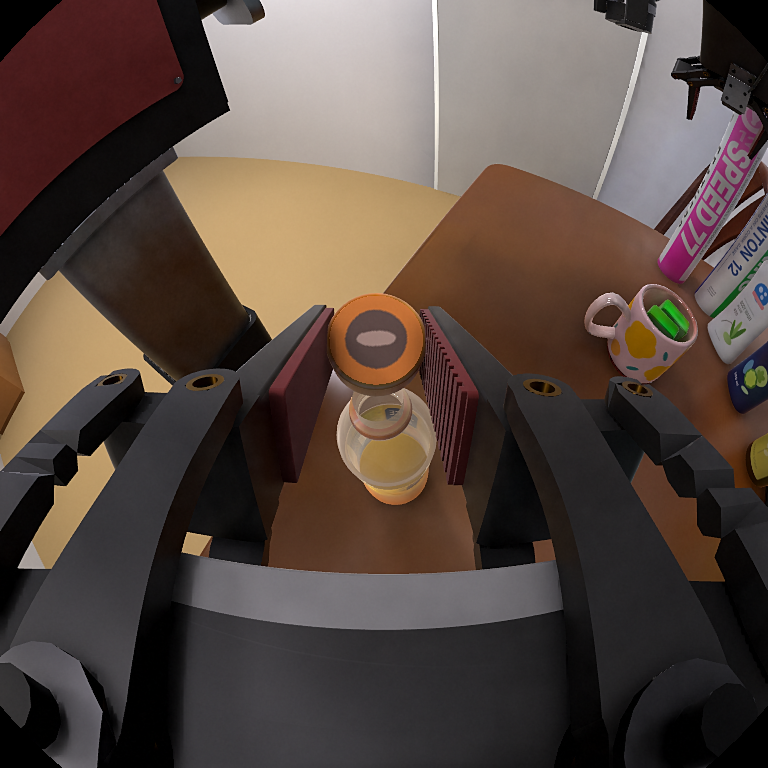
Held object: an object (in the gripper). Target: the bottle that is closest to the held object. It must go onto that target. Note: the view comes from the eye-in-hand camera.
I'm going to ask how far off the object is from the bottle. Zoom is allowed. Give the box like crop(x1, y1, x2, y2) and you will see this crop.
crop(240, 230, 510, 500)
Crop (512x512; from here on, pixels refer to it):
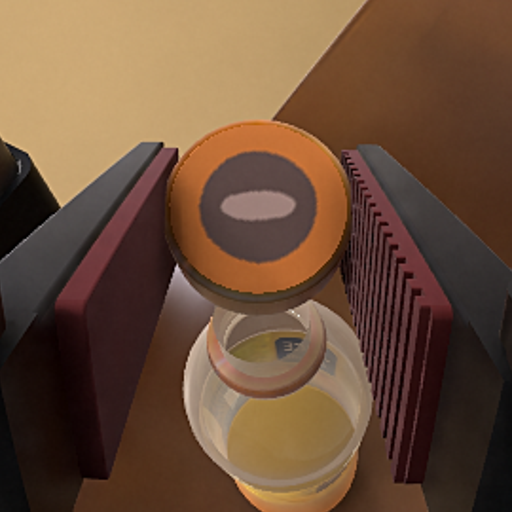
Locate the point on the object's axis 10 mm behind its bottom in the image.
[258, 212]
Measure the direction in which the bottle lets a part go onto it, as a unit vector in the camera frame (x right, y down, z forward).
[0.08, 0.44, 0.90]
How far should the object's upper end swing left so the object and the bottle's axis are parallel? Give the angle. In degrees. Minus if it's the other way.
2
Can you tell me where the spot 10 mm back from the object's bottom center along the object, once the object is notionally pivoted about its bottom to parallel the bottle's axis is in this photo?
[253, 197]
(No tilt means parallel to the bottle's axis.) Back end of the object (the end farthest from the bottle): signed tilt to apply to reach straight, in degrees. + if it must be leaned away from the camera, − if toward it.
17°
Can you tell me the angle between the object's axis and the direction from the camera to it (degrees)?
16
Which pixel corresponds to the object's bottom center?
[258, 227]
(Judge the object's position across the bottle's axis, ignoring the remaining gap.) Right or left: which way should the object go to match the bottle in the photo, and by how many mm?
Left, 3 mm
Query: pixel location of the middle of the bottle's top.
[264, 333]
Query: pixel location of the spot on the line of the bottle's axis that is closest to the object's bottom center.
[233, 196]
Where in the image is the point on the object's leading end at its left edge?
[171, 245]
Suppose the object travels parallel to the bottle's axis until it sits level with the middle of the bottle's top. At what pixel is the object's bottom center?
[282, 357]
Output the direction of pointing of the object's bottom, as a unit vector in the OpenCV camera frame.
[-0.02, 0.17, 0.98]
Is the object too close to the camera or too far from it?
Too close
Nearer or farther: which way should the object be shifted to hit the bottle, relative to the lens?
Farther
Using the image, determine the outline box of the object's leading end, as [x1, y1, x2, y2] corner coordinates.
[170, 146, 346, 315]
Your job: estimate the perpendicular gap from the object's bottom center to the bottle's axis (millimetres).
9
